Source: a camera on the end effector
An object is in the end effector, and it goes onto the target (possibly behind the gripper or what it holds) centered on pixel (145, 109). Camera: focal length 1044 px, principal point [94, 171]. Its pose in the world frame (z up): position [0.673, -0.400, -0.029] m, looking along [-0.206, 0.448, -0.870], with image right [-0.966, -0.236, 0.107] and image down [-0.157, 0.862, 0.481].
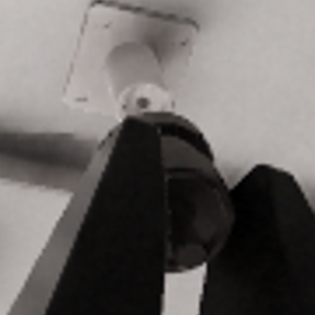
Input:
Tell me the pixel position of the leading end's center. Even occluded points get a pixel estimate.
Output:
[151, 164]

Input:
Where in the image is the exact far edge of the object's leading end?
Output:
[168, 213]

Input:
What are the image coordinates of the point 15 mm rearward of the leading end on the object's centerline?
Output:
[177, 223]

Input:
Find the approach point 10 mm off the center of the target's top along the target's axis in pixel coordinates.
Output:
[156, 141]

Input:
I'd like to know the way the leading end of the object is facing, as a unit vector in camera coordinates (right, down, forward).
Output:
[-0.14, -0.44, 0.89]

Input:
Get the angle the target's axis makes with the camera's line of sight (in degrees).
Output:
27

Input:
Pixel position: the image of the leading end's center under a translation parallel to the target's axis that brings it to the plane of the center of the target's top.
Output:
[128, 92]

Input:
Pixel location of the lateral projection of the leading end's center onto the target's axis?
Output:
[170, 182]

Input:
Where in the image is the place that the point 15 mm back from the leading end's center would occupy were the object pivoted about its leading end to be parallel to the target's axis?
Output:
[172, 228]

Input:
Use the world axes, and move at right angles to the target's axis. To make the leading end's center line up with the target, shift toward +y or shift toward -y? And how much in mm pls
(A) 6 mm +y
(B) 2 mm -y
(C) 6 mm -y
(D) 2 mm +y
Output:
D

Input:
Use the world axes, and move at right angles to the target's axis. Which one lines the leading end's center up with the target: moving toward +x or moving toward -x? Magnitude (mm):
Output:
3 mm -x

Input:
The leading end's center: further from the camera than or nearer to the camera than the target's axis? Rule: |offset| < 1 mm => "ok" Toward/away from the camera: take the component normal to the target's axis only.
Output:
Nearer

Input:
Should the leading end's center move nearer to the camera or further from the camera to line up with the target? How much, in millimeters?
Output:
3 mm further

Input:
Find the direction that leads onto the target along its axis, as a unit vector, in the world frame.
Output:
[0.00, 0.00, -1.00]

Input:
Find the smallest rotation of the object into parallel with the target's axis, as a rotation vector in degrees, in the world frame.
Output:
[-3, 1, 0]

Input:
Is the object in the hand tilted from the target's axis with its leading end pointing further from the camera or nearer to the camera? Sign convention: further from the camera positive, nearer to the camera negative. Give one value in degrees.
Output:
2

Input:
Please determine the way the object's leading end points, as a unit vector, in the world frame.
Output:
[0.02, 0.05, -1.00]

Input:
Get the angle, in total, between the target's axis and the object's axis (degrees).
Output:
3
